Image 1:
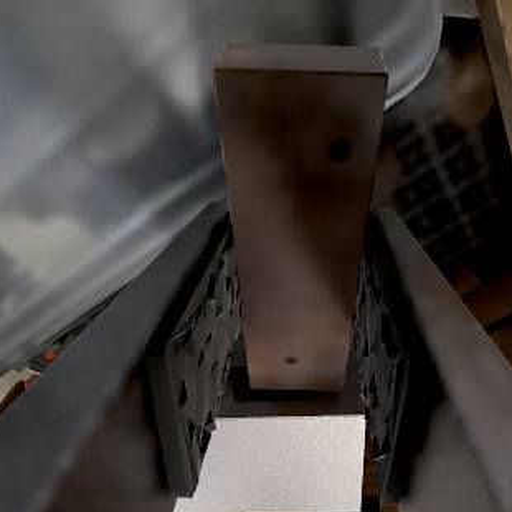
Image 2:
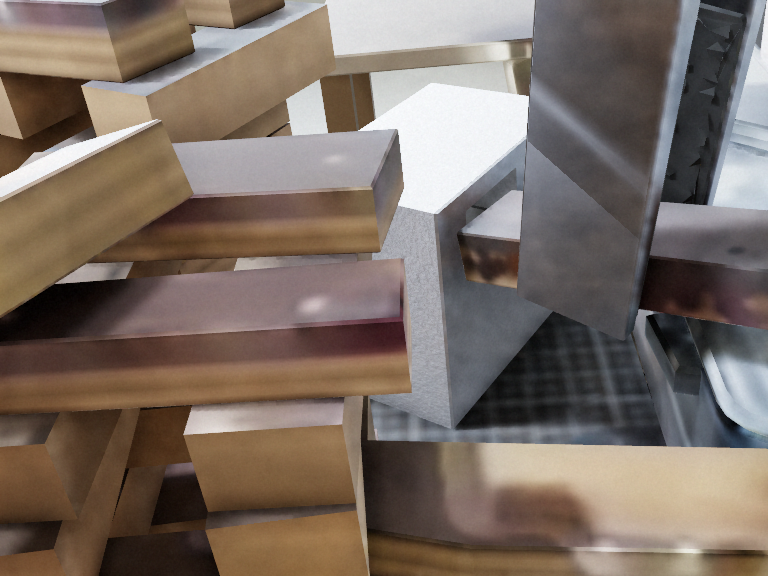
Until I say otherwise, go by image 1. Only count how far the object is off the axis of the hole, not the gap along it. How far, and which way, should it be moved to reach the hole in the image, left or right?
7.5 mm left

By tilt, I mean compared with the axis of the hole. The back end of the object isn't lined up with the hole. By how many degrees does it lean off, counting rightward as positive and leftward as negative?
+3°

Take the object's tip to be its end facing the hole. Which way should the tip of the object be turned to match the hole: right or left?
Right

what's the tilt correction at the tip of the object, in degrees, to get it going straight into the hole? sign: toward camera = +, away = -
+10°

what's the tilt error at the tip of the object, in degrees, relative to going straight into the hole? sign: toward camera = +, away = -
-10°
